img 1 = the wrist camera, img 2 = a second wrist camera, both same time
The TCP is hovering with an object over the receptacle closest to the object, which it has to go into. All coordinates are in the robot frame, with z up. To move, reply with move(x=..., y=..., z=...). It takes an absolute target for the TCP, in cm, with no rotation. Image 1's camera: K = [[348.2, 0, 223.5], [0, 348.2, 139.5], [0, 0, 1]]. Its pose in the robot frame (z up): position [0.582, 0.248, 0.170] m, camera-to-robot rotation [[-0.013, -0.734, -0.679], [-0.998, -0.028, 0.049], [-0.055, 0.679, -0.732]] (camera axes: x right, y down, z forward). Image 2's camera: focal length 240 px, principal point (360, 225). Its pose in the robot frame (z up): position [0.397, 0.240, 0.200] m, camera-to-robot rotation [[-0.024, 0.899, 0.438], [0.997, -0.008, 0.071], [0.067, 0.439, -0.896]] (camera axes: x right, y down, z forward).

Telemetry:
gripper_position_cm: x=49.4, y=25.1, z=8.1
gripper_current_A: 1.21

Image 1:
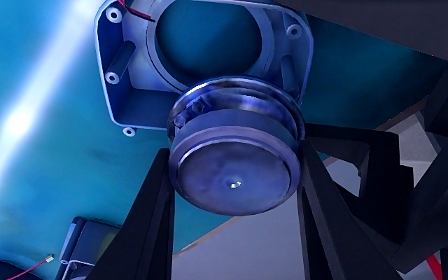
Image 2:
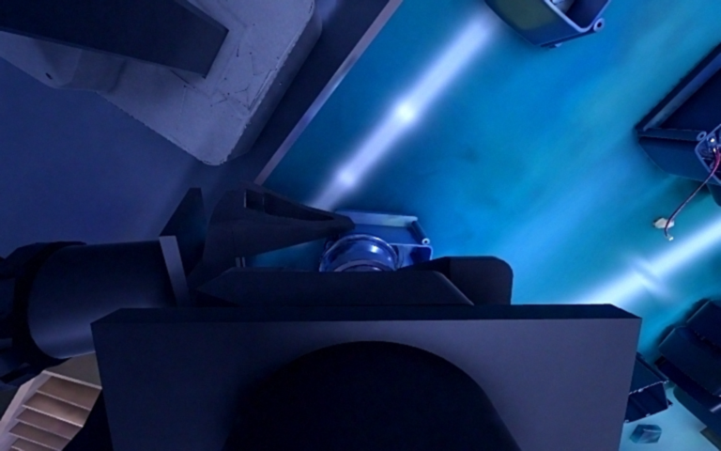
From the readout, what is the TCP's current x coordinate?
49.4
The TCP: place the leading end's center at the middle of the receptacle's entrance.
move(x=51.2, y=26.4, z=6.9)
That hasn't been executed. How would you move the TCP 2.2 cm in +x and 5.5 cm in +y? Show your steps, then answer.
Now at x=49.4, y=25.1, z=8.1
Move by x=2.2, y=5.5, z=0.0
x: 49.4 + 2.2 = 51.6
y: 25.1 + 5.5 = 30.6
z: 8.1 + 0.0 = 8.1
Final answer: move(x=51.6, y=30.6, z=8.1)
